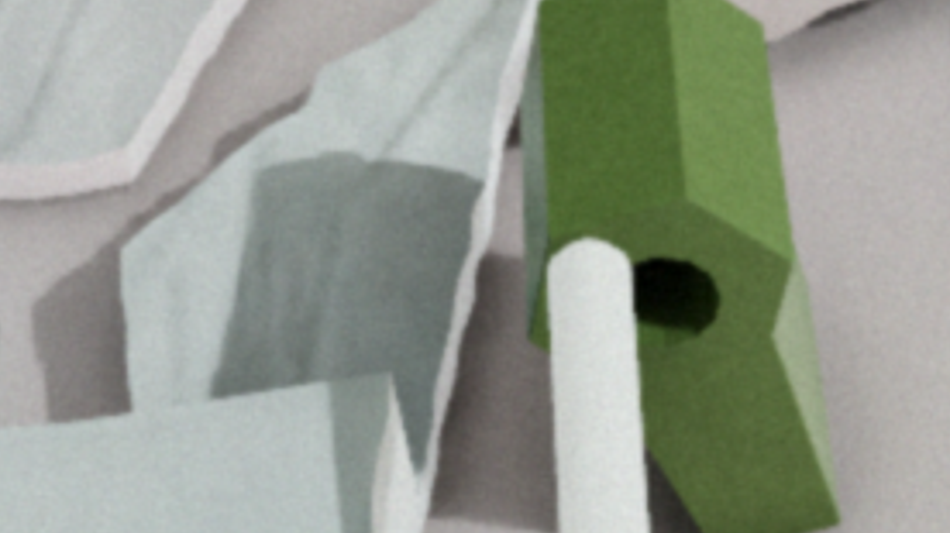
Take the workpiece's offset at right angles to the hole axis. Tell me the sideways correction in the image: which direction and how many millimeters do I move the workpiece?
Right, 5.9 mm
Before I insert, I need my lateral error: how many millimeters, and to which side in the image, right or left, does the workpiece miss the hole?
5.9 mm, left
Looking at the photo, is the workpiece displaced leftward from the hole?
Yes
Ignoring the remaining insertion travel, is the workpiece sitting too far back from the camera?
No.
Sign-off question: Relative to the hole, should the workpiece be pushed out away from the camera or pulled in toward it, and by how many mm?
Out away from the camera, 11.6 mm
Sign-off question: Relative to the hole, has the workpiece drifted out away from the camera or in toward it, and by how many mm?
In toward the camera, 11.6 mm
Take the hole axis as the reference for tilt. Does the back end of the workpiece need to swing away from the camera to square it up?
No
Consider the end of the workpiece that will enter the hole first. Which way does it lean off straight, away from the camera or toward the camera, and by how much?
Toward the camera, 13.0°
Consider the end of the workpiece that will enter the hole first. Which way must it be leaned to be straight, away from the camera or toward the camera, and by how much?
Away from the camera, 13.0°
